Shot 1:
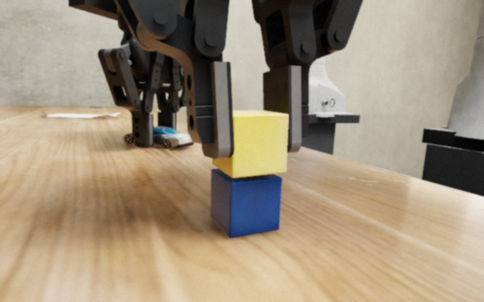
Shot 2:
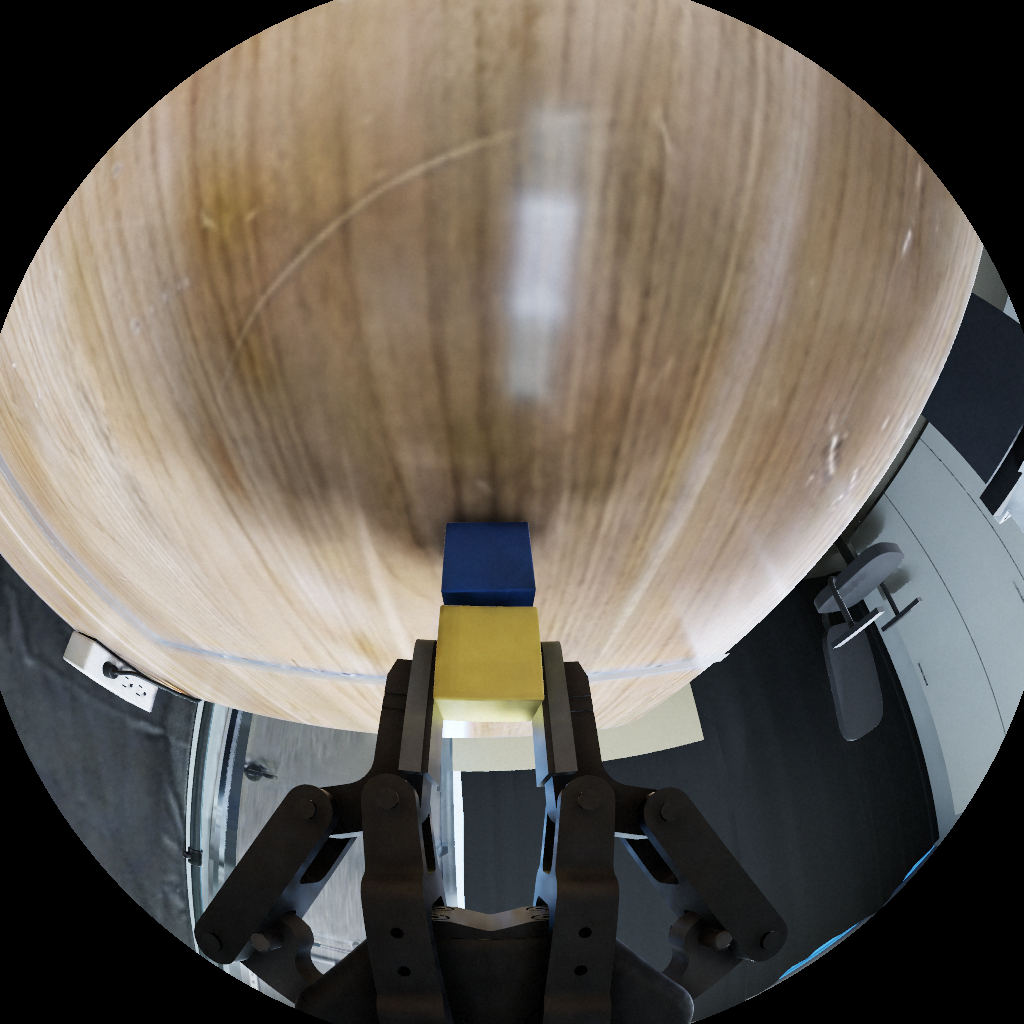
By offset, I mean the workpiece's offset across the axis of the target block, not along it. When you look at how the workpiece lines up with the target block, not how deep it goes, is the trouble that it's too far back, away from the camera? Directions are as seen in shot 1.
No
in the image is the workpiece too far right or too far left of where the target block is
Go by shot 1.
too far right
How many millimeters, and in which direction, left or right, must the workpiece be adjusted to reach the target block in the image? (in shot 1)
0.9 mm, left
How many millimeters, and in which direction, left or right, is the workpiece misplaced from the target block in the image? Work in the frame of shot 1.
0.9 mm, right
